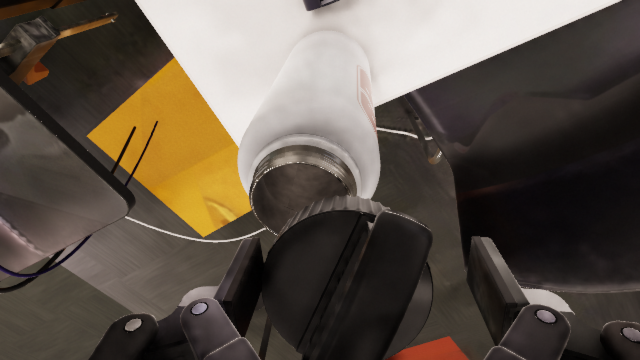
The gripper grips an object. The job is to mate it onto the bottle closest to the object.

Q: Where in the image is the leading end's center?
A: (346, 265)

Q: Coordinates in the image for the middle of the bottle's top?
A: (301, 205)

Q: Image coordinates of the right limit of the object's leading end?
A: (421, 276)

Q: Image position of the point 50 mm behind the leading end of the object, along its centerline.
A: (342, 336)

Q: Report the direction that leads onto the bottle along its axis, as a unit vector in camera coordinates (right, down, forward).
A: [0.08, -0.56, 0.82]

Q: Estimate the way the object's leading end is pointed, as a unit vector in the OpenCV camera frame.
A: [0.10, -0.21, 0.97]

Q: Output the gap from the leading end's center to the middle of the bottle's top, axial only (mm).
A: 38.1 mm

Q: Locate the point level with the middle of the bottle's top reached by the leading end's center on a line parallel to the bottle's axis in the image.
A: (347, 213)

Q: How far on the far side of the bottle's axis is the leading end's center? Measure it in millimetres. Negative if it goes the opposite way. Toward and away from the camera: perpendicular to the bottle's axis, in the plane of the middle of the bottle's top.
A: 1.5

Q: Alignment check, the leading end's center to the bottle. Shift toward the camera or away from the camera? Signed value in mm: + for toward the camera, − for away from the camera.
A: 1.5

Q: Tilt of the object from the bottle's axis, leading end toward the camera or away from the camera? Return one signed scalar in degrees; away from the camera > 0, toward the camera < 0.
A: 21

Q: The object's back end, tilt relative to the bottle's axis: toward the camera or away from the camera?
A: toward

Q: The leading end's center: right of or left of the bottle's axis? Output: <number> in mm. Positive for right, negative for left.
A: 25.8

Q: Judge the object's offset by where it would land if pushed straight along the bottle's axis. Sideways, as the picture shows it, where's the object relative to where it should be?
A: Too far right

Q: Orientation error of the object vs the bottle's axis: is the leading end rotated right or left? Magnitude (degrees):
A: right, 3 deg

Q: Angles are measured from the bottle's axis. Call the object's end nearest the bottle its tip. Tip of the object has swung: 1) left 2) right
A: 2
